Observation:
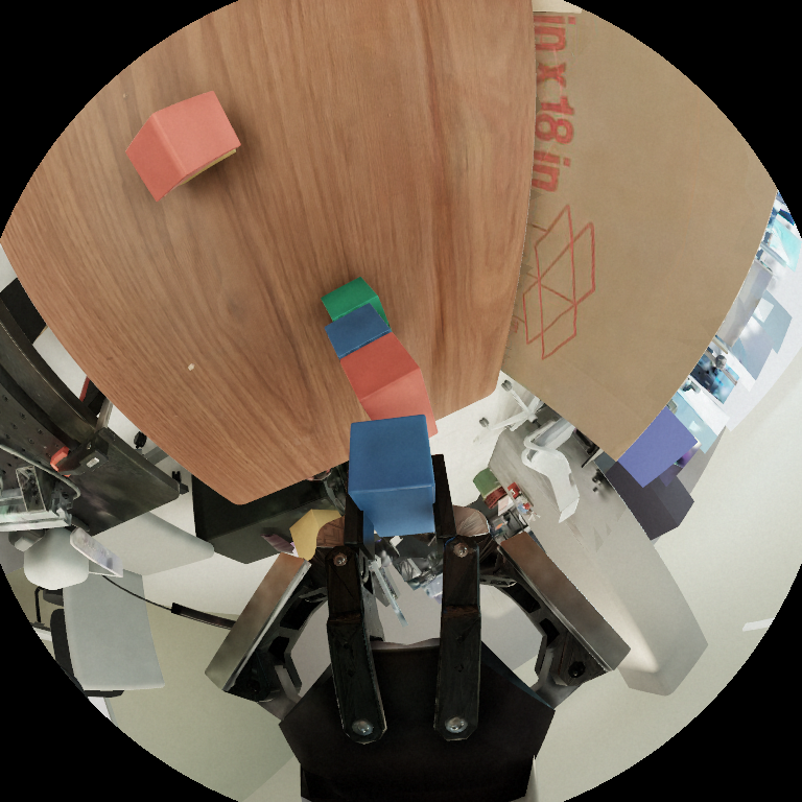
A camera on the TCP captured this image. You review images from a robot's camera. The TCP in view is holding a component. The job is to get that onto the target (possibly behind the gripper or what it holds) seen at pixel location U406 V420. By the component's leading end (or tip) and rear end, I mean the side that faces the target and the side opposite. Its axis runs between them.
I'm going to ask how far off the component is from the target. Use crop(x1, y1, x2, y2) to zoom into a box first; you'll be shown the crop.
crop(310, 300, 540, 530)
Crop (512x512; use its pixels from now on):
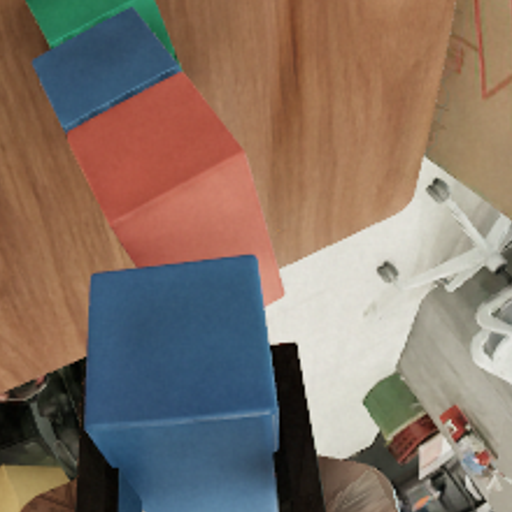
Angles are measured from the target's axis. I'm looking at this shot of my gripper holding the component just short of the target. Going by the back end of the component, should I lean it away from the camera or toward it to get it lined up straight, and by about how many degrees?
Away from the camera, 6.3°
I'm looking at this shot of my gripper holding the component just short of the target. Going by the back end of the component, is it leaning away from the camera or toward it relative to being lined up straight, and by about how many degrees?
Toward the camera, 6.3°
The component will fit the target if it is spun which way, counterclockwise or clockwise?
counterclockwise
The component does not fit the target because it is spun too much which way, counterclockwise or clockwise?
clockwise
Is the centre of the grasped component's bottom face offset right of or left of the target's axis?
left
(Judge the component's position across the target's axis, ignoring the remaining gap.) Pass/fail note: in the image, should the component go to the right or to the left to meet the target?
To the right
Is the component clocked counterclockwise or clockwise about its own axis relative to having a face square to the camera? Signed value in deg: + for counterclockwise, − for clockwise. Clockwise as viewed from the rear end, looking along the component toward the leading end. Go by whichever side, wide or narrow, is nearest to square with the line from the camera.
5.1
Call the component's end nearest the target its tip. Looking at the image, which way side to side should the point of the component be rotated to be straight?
Left
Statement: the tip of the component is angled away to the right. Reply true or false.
true
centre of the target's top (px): (214, 268)
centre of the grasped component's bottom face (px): (193, 347)
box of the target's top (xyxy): [108, 150, 288, 351]
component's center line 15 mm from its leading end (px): (198, 413)
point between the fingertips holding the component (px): (195, 378)
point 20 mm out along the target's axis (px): (257, 338)
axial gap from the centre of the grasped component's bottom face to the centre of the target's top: 16 mm
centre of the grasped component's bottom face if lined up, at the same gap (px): (247, 323)
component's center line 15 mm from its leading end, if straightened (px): (226, 407)
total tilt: 21.6 degrees
